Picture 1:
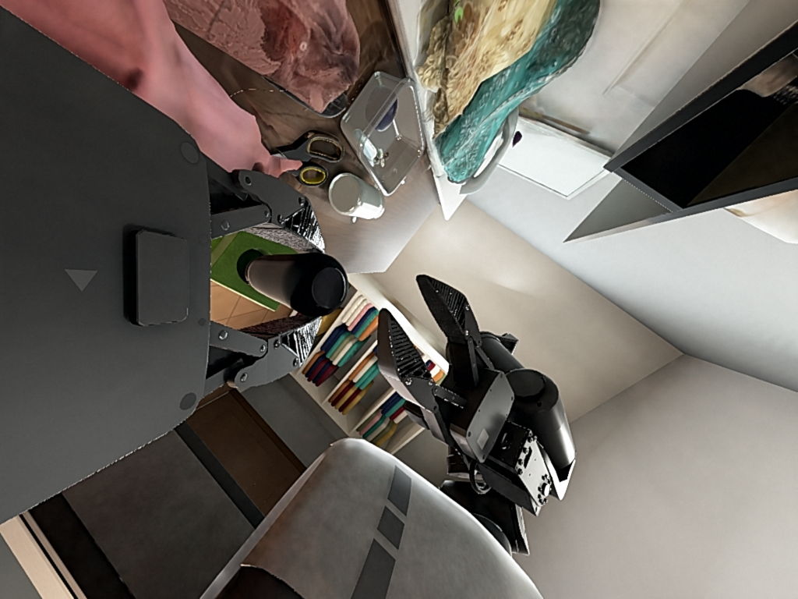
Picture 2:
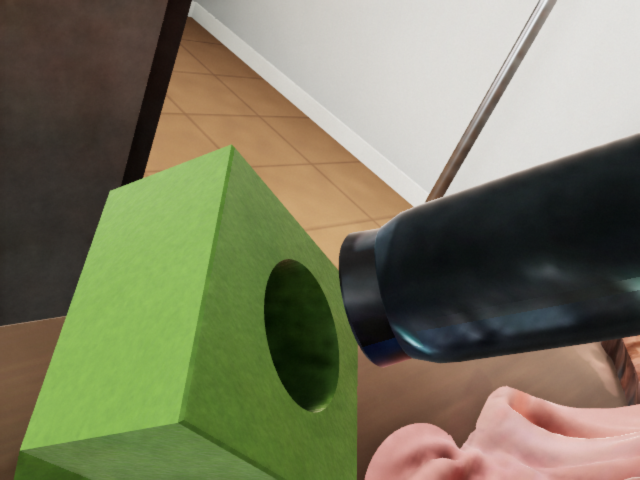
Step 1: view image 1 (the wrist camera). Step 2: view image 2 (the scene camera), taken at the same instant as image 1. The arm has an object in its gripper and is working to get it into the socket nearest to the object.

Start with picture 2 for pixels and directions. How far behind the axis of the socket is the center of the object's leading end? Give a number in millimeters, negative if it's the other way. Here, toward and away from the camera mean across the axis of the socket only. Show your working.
Picture 2: leading end at (366, 299), socket at (305, 333)
Picture 1: leading end at (264, 273), socket at (258, 267)
Let g be the gap along the axis, d the offset away from picture 2's camera, and s the offset downward in picture 2
s ≈ -5.3 mm
In picture 2 it looks 18.1 mm out along the axis: 0.89 g + 0.45 d + 0.01 s = 18.1
In picture 1 it looks 6.1 mm out along the axis: 0.32 g - 0.93 d - 0.15 s = 6.1
Solving: g = 19.8 mm, d = 1.1 mm
Answer: 1.1

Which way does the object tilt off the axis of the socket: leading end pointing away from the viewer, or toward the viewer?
Toward

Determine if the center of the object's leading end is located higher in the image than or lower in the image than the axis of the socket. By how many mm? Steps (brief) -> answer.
Leading end at (366, 299), socket at (305, 333)
Gap along the axis ≈ 19.7 mm
Pushed straight in, it lands at (302, 314)
Its miss has a component of 18.8 px toward the top of the picture
Scale that way ≈ 3.56 px/mm
Offset = 18.8 / 3.56 = 5.3 mm
Answer: 5.3 mm higher

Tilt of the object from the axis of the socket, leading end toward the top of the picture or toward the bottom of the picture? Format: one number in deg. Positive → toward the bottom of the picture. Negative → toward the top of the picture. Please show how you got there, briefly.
Leading end at (366, 299)
50 mm back along its center line: (557, 254)
If it were straight, that would be at (556, 254)
The difference has a component of 0.0 px toward the bottom of the picture
At about 4.18 px/mm, that's 0.0 / 4.18 = 0.0 mm
Its rear end leans asin(0.0 / 50) = 0° that way
Answer: 0
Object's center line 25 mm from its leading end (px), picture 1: (273, 275)
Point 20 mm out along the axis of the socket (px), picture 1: (265, 268)
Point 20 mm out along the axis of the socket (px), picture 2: (370, 318)
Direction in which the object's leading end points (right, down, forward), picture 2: [-0.90, 0.26, 0.36]
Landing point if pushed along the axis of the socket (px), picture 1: (257, 272)

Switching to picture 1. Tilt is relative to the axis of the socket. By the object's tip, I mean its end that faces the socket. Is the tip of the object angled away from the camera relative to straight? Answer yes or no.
yes

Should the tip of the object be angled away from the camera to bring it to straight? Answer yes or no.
no
